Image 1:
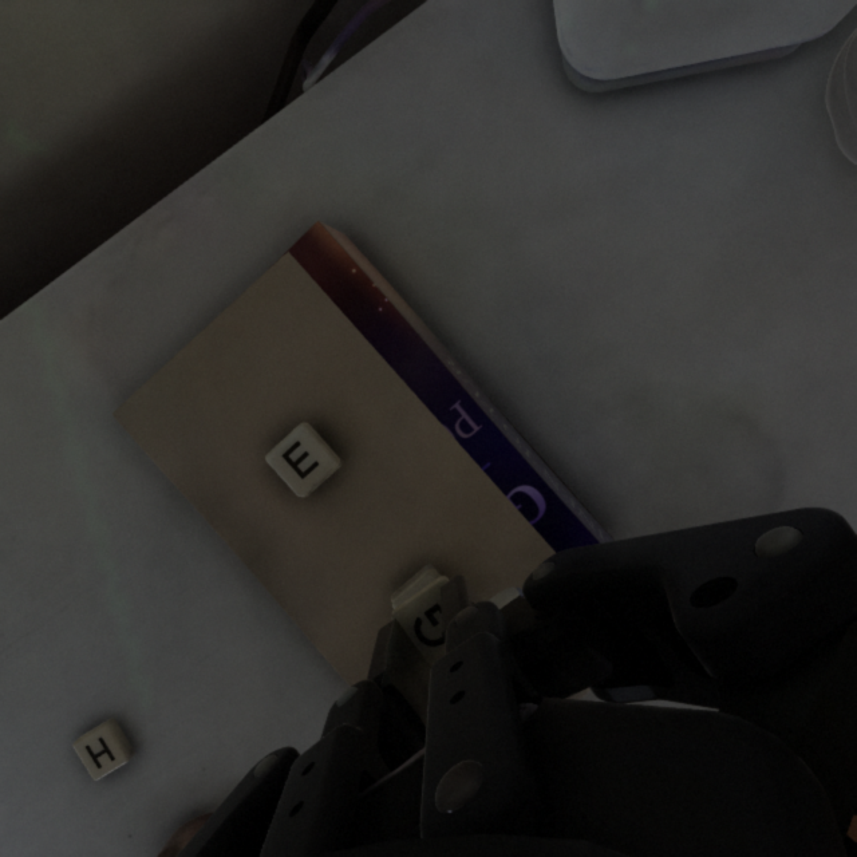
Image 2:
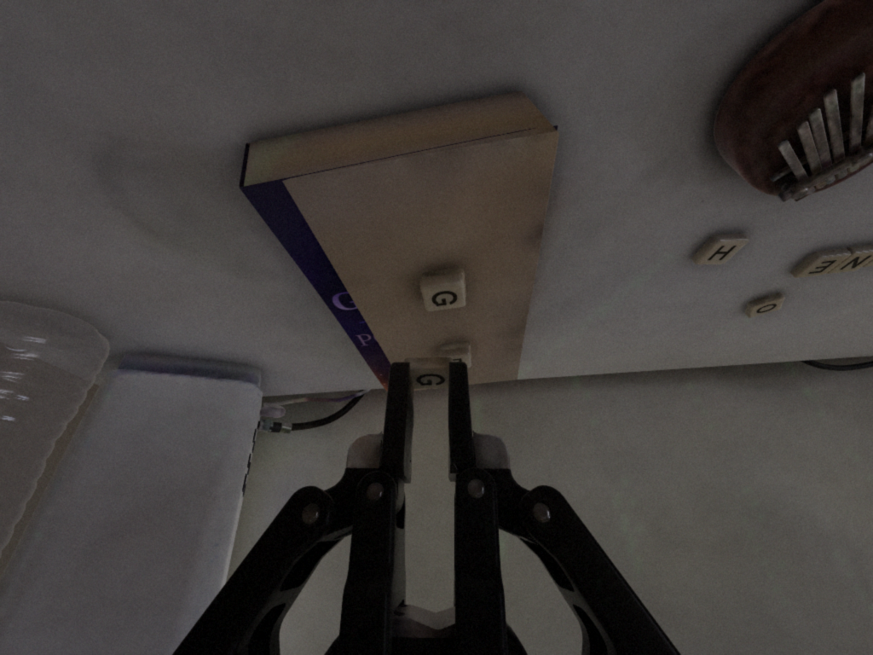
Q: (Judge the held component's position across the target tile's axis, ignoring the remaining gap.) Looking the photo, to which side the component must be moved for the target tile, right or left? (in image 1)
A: Left

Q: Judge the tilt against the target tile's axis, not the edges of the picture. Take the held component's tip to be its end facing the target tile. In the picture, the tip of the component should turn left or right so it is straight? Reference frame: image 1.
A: right

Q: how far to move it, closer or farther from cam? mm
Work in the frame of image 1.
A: farther, 9.5 mm

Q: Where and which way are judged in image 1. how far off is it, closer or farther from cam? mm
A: closer, 9.5 mm

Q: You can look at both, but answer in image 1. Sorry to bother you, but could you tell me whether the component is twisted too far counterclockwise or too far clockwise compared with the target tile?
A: Clockwise

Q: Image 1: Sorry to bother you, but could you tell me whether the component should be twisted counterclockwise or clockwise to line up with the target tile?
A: Counterclockwise
